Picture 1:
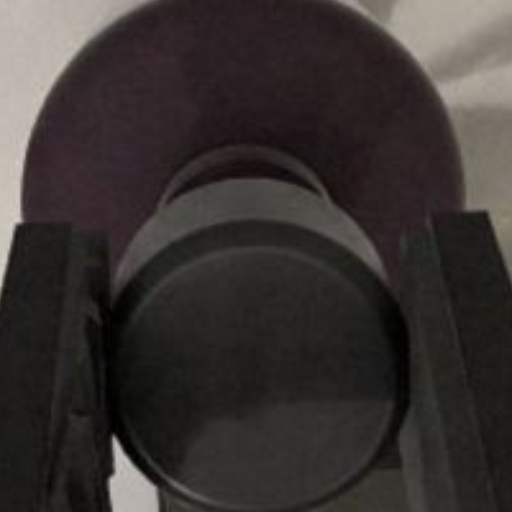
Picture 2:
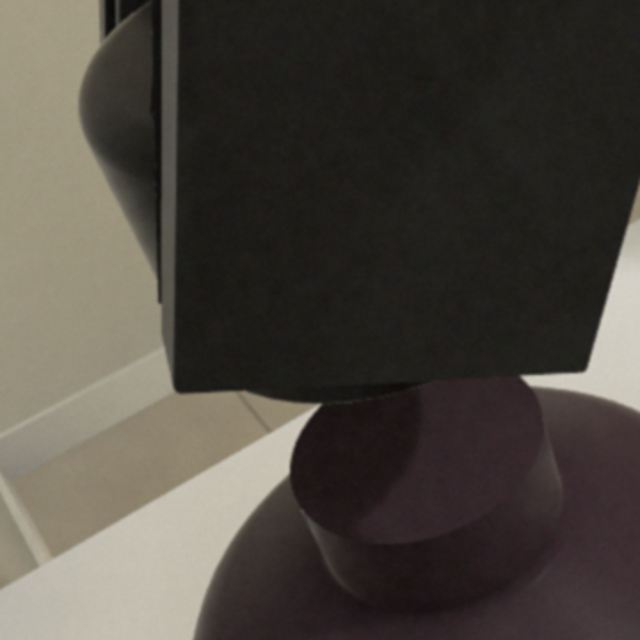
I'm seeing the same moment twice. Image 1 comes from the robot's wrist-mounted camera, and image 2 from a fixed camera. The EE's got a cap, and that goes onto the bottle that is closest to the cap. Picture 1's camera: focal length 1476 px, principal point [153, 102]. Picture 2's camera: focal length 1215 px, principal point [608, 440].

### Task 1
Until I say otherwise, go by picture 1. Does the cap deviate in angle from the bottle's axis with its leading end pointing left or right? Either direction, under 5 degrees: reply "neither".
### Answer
neither
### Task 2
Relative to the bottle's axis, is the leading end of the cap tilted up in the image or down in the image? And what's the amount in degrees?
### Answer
0 degrees
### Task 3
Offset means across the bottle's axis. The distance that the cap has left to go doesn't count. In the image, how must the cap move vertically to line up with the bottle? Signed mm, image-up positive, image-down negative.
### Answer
+2.0 mm
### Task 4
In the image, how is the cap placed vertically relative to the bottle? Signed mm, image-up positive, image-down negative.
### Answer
-2.0 mm
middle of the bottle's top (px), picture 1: [246, 254]
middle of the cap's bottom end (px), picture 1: [250, 314]
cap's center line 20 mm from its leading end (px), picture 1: [255, 369]
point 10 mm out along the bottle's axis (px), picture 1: [247, 273]
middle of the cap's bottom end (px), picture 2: [376, 270]
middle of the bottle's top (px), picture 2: [416, 441]
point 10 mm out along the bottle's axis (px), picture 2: [389, 369]
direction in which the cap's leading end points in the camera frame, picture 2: [0.14, 0.69, 0.72]
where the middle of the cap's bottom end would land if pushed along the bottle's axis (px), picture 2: [434, 434]
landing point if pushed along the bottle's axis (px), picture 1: [246, 268]
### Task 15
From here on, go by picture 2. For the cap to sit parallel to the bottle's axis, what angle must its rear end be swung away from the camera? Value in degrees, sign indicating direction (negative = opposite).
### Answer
0
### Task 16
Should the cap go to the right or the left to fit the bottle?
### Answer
It should go to the left.
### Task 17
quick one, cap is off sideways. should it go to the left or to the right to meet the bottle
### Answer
to the left
